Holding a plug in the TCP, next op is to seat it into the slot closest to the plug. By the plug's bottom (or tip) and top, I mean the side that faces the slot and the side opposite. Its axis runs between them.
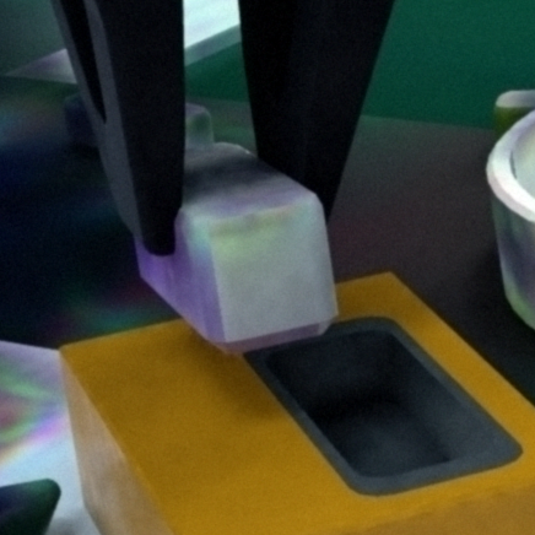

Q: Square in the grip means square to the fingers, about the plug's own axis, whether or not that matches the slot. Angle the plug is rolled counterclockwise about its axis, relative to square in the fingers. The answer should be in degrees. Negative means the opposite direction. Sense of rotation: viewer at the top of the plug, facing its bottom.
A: -1
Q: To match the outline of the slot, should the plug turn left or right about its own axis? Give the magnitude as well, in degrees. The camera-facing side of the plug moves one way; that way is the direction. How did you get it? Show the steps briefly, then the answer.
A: Across its bottom, its midline runs from (178, 322) to (295, 296)
Matched to the slot, that would run from (178, 322) to (295, 296)
So it's rolled about 0°
Final answer: 0°
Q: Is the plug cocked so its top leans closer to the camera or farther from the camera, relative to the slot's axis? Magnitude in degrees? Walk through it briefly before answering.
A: If it were straight, the plug would be seen about 68° from end-on
It's seen about 74° from end-on
Its top leans 74 - 68 = 6° farther from the camera, so its bottom points closer to the camera
Final answer: 6° farther
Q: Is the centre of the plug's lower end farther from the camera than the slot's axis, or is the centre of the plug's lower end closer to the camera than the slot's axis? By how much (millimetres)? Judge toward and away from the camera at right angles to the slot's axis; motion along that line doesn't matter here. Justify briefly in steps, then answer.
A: Bottom at (237, 309), slot at (374, 398)
Gap along the axis ≈ 8.3 mm
Pushed straight in, it lands at (246, 374)
Its miss has a component of 40.0 px farther from the camera
Scale that way ≈ 3.53 px/mm
Offset = 40.0 / 3.53 = 11.3 mm
Final answer: 11.3 mm farther
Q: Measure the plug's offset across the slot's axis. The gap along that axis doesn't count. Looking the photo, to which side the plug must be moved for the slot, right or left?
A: Right
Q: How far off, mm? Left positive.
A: 14.2 mm
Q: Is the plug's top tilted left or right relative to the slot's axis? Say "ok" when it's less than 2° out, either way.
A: ok
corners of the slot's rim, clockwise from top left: (258, 355), (384, 325), (504, 447), (363, 483)
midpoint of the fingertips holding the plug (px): (223, 229)
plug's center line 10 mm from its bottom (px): (224, 225)
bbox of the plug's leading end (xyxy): [142, 263, 342, 361]
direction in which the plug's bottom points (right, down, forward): [0.12, 0.96, 0.26]
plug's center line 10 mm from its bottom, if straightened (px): (226, 228)
